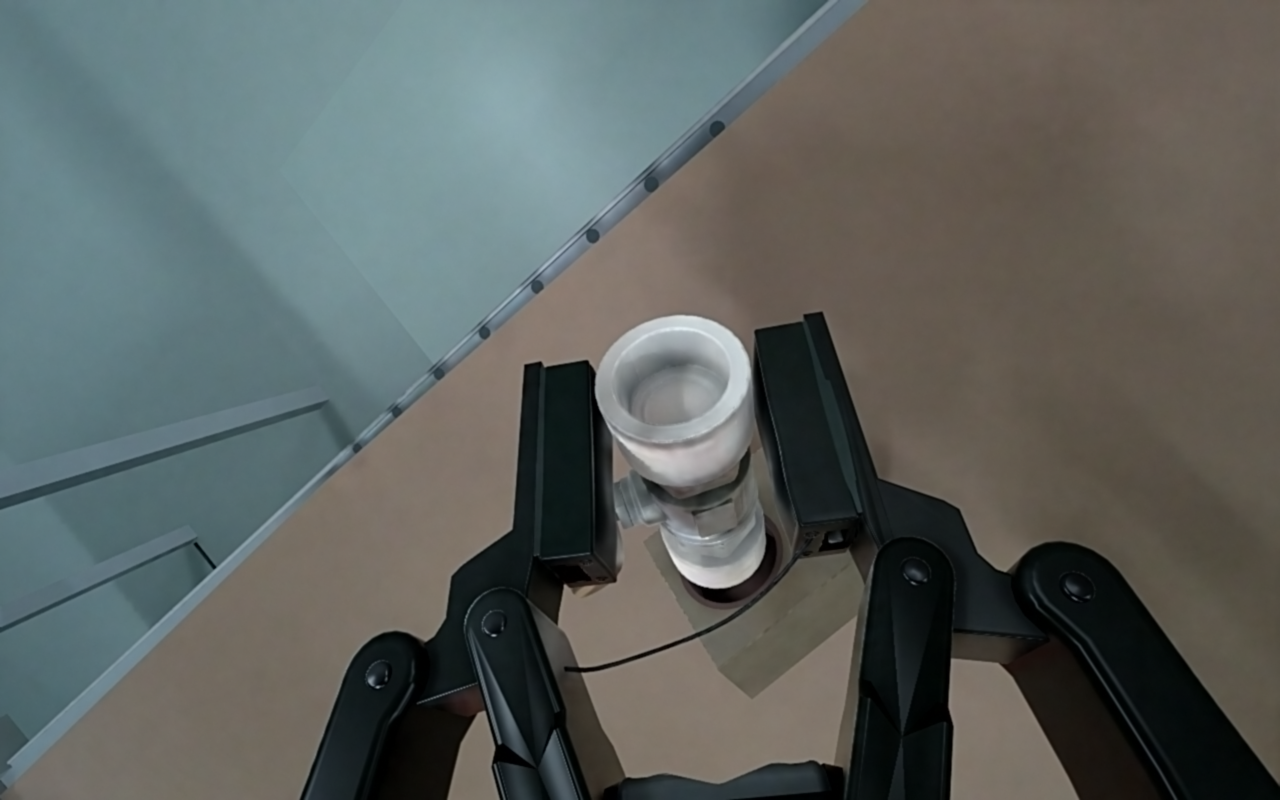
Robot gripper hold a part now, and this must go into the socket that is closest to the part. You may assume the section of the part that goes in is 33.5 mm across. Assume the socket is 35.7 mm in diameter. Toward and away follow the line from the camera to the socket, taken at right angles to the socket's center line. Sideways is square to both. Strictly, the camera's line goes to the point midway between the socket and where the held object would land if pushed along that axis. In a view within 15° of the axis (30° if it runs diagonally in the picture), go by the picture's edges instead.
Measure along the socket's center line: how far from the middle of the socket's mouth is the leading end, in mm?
12.4 mm
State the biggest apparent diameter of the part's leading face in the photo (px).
96 px
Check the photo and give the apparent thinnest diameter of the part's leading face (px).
92 px
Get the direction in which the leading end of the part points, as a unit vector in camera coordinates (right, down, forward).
[0.20, 0.55, 0.81]
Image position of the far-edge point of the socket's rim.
(703, 524)
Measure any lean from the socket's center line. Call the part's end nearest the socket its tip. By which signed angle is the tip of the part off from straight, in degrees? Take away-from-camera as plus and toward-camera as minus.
+17°
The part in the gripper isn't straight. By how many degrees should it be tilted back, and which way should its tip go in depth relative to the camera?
17°, tip toward the camera
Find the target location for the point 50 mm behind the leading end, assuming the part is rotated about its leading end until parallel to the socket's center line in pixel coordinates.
(650, 461)
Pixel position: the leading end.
(716, 540)
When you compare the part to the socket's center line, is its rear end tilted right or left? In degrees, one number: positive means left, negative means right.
-9
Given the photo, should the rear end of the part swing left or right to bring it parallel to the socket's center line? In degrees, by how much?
left, 9°
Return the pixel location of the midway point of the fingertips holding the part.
(673, 361)
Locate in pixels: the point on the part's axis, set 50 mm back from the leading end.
(699, 477)
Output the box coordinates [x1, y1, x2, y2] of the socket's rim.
[684, 511, 776, 602]
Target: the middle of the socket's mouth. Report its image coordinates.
(729, 555)
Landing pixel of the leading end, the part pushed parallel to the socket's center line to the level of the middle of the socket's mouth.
(730, 556)
